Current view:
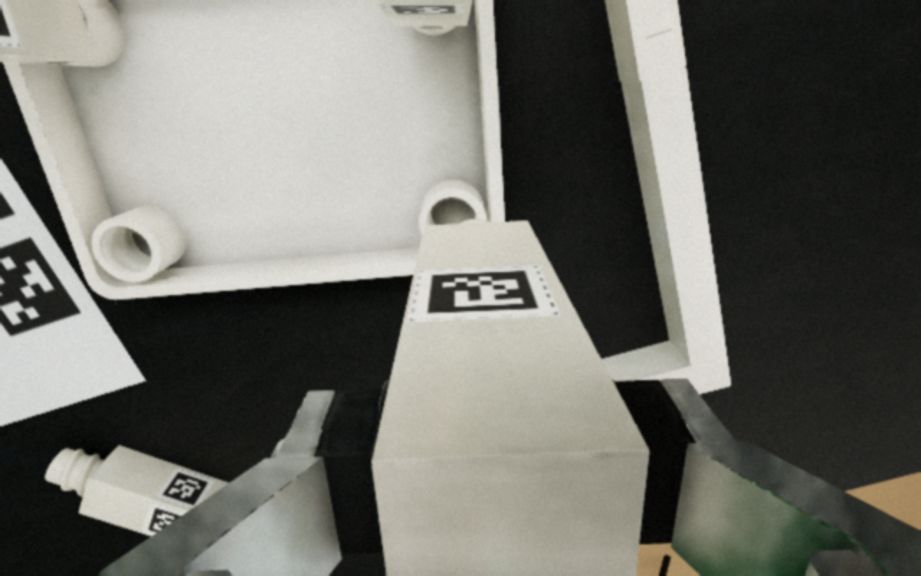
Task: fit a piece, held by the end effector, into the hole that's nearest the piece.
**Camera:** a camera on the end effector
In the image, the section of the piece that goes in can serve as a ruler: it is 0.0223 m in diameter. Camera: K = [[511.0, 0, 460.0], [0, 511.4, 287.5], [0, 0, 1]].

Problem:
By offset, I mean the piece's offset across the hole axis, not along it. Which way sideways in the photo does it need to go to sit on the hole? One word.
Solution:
left

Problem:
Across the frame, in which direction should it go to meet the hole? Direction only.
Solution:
left

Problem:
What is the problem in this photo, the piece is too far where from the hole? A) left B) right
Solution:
B

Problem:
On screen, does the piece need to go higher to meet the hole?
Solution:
No

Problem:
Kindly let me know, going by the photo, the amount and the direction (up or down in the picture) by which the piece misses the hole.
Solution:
Up, 9.4 mm

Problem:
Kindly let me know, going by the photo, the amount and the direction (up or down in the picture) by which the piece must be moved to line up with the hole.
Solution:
Down, 9.4 mm
